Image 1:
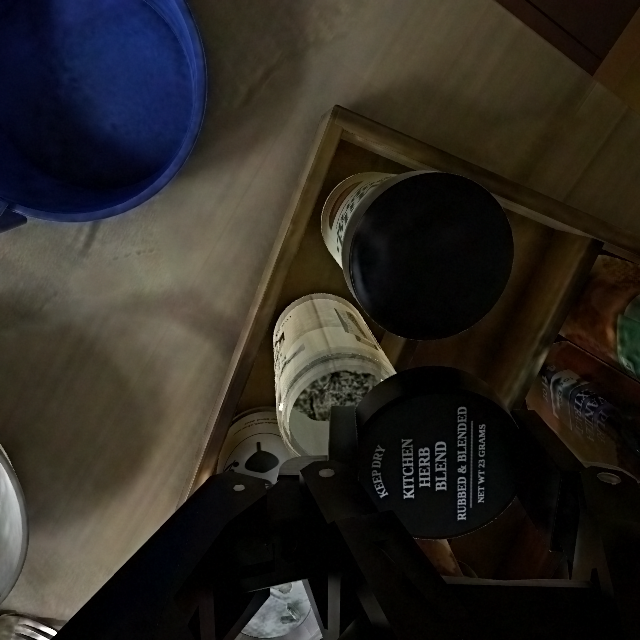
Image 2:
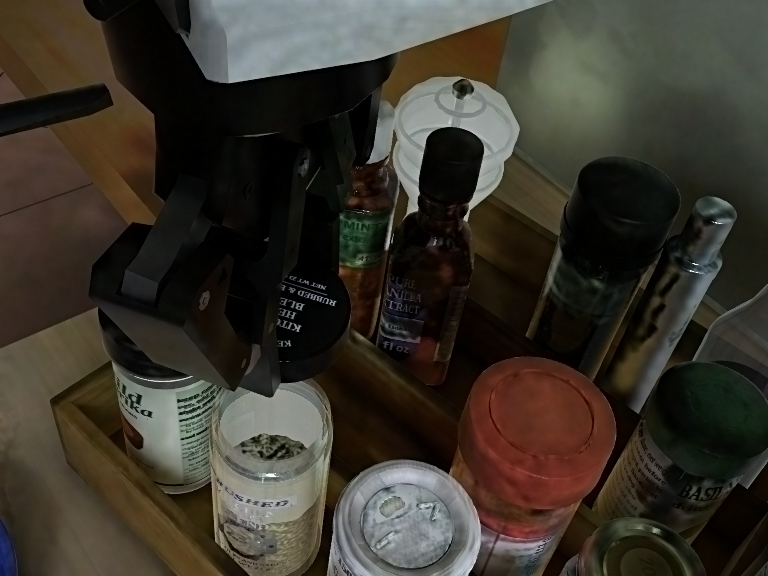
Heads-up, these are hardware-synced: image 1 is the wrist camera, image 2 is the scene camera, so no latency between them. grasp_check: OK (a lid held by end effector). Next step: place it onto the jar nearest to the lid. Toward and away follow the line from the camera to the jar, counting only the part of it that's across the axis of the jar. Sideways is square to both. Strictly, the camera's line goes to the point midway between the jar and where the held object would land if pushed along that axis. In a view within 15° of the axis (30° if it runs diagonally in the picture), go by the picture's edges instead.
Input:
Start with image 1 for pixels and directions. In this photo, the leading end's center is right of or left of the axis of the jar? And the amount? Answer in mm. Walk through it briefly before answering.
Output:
Leading end at (429, 441), jar at (347, 425)
Gap along the axis ≈ 24.2 mm
Pushed straight on, it lands at (408, 406)
Its miss has a component of 64.1 px right
Scale that way ≈ 2.96 px/mm
Offset = 64.1 / 2.96 = 21.7 mm
So: 21.7 mm right

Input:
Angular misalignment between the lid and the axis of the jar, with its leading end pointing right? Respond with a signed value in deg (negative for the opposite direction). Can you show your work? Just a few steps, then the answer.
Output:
Leading end at (429, 441)
10 mm back along its center line: (434, 460)
If it were straight, that would be at (439, 458)
The difference has a component of 4.4 px left
At about 3.58 px/mm, that's 4.4 / 3.58 = 1.2 mm
Its rear end leans asin(1.2 / 10) = 7° that way, so its leading end points right
So: 7
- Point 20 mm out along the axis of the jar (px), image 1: (356, 455)
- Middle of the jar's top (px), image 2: (272, 412)
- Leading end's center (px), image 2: (282, 325)
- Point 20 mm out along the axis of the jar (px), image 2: (273, 379)
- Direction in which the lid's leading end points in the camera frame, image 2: [-0.11, 0.59, 0.80]
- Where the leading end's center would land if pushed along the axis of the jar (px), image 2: (281, 366)

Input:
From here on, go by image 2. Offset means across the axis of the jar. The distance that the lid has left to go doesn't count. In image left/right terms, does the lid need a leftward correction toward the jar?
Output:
Yes
